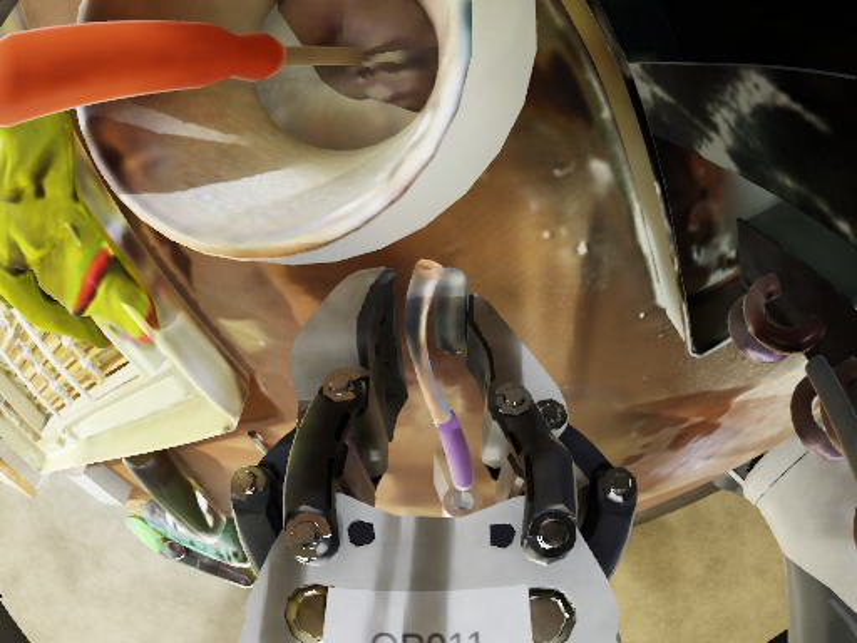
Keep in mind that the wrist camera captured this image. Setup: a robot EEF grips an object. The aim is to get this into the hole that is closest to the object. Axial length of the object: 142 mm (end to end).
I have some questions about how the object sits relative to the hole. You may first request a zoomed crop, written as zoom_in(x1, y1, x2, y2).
zoom_in(390, 390, 560, 560)
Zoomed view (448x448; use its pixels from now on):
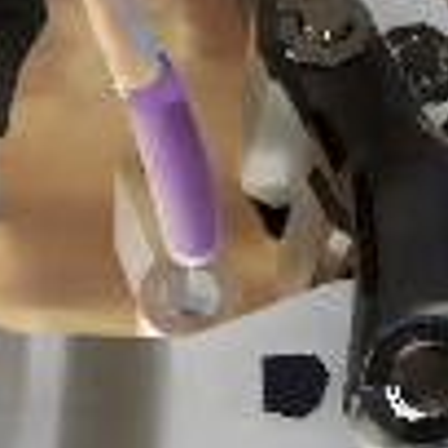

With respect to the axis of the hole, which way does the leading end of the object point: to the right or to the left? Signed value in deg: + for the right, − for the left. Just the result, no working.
+8

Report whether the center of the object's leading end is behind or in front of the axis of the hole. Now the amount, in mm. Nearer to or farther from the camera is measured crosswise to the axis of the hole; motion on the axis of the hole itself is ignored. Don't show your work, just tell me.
2.5 mm behind

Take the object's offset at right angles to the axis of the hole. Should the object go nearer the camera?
Yes
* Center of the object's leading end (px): (192, 241)
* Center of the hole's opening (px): (189, 294)
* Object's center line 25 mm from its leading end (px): (181, 185)
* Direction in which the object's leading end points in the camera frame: [0.16, 0.77, 0.61]
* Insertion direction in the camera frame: [0.01, 0.80, 0.60]
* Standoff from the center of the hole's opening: 21.5 mm
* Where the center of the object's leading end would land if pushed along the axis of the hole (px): (187, 284)
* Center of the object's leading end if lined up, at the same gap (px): (195, 252)
